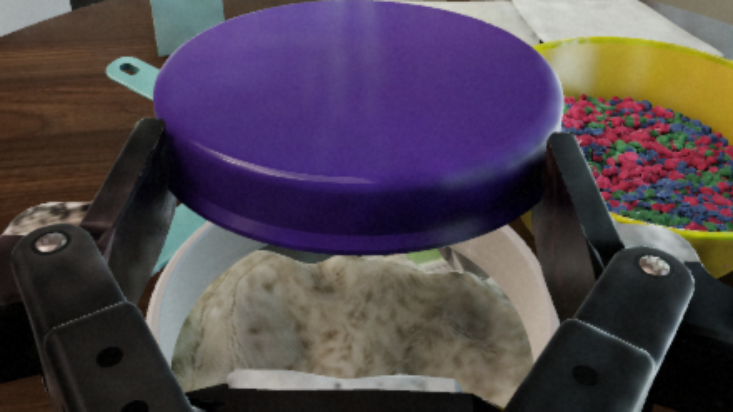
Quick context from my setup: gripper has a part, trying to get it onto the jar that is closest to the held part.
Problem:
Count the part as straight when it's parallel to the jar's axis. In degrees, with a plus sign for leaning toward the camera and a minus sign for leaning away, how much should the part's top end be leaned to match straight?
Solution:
+4°
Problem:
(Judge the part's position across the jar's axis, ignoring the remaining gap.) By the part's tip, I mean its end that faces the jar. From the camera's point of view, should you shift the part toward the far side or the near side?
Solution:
The near side
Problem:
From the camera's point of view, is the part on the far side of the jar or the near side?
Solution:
The far side
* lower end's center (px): (357, 124)
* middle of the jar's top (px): (354, 293)
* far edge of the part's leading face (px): (359, 43)
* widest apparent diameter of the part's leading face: 412 px
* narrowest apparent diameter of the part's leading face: 213 px
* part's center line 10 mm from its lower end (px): (357, 86)
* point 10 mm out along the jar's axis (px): (354, 259)
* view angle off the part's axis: 60°
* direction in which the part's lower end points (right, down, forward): [-0.01, 0.87, 0.49]
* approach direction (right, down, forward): [-0.01, 0.83, 0.55]
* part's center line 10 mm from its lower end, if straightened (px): (358, 88)
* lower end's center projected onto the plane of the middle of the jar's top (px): (355, 198)
